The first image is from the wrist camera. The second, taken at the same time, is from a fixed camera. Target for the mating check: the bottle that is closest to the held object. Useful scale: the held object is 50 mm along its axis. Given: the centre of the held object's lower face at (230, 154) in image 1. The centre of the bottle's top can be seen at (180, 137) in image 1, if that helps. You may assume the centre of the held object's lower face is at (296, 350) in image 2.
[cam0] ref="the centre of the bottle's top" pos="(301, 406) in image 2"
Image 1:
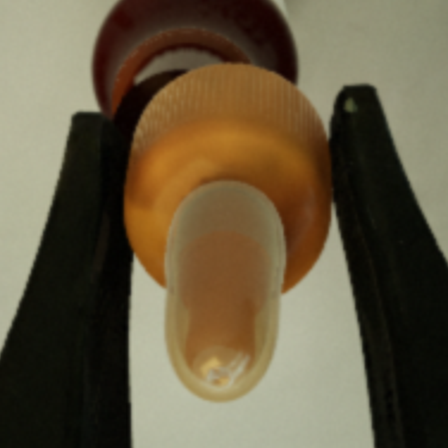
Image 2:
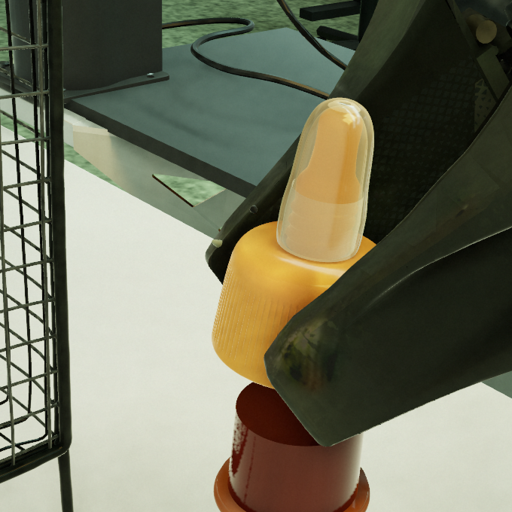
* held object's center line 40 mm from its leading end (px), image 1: (222, 313)
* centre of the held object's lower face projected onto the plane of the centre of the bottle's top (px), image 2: (294, 380)
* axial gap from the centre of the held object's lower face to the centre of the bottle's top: 7 mm
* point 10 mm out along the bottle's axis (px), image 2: (304, 361)
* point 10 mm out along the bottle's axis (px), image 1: (174, 157)
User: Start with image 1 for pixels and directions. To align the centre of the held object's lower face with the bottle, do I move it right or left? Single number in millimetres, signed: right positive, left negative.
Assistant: -9
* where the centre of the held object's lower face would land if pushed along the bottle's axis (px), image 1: (231, 140)
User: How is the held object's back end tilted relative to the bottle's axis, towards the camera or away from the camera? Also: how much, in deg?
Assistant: away, 7 degrees
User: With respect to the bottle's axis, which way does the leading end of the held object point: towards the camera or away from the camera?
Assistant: towards
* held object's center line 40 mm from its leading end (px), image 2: (334, 155)
